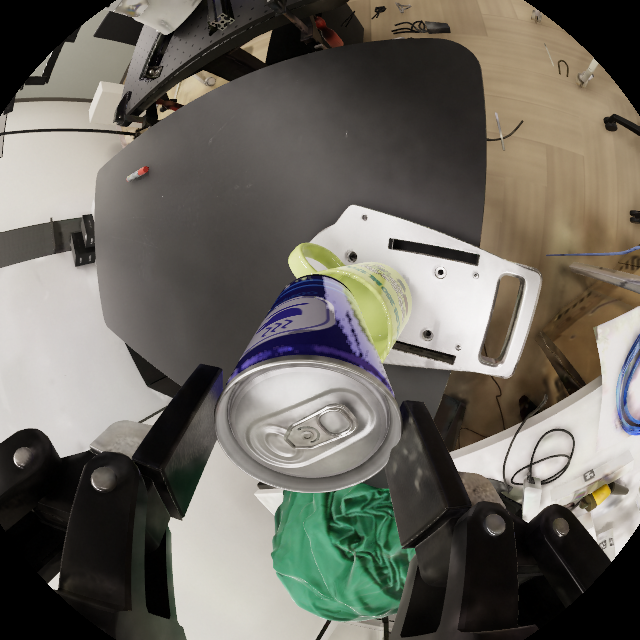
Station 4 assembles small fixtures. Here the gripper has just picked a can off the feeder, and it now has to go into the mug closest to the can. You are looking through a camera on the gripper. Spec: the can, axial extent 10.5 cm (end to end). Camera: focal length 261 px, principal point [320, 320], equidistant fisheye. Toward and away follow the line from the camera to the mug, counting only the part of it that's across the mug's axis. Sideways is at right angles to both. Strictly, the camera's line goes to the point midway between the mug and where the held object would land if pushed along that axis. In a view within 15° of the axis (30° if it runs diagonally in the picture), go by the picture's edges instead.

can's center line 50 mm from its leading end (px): [313, 351]
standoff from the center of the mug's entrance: 27.5 mm
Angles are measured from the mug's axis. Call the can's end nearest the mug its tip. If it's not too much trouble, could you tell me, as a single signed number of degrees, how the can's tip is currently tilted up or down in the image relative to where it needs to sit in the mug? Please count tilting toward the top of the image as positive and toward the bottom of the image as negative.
+18°
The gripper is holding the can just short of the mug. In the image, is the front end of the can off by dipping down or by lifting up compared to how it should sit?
up
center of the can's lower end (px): [316, 315]
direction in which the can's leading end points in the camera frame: [0.01, -0.34, 0.94]
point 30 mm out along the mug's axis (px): [314, 342]
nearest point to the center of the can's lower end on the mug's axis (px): [316, 340]
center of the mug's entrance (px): [334, 328]
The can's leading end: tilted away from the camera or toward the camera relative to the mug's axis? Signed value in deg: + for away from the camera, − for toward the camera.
21
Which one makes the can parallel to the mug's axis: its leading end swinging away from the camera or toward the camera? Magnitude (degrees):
toward, 21 degrees
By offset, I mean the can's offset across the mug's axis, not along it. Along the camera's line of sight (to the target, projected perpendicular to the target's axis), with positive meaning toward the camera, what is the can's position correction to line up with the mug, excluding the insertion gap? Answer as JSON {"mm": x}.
{"mm": -10.2}
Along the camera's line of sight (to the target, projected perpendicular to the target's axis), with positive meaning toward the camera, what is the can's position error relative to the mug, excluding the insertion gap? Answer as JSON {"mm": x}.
{"mm": 10.2}
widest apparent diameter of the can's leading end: 83 px
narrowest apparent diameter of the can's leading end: 78 px
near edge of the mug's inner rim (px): [379, 302]
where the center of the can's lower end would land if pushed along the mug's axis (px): [335, 305]
